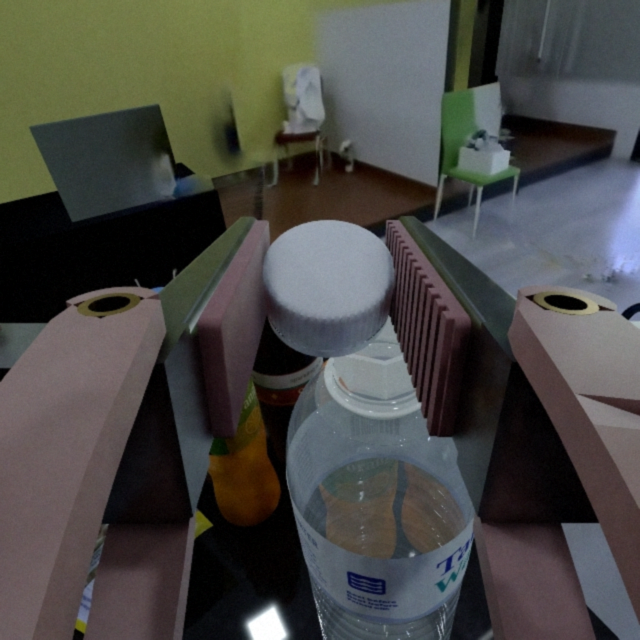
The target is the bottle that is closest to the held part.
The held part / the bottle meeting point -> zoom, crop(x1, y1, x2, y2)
crop(180, 130, 550, 500)
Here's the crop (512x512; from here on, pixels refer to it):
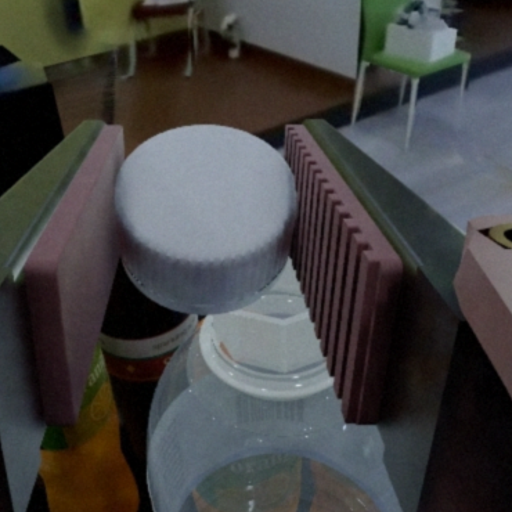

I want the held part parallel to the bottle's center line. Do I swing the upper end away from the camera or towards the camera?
away

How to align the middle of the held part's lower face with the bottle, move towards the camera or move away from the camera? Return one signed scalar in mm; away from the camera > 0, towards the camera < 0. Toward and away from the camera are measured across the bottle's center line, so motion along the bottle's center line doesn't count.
-2

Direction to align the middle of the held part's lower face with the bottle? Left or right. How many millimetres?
13 mm right

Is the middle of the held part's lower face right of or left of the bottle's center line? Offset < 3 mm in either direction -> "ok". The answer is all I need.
left

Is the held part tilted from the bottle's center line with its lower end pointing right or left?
left

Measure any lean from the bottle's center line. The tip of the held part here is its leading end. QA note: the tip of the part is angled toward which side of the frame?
Left

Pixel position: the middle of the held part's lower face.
(204, 241)

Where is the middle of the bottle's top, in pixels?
(277, 279)

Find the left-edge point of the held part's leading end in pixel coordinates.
(120, 242)

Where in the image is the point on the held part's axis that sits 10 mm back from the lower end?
(204, 205)

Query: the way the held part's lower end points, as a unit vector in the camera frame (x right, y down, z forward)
[0.01, 0.57, 0.82]

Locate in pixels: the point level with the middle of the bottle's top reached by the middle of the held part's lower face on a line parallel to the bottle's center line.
(207, 277)
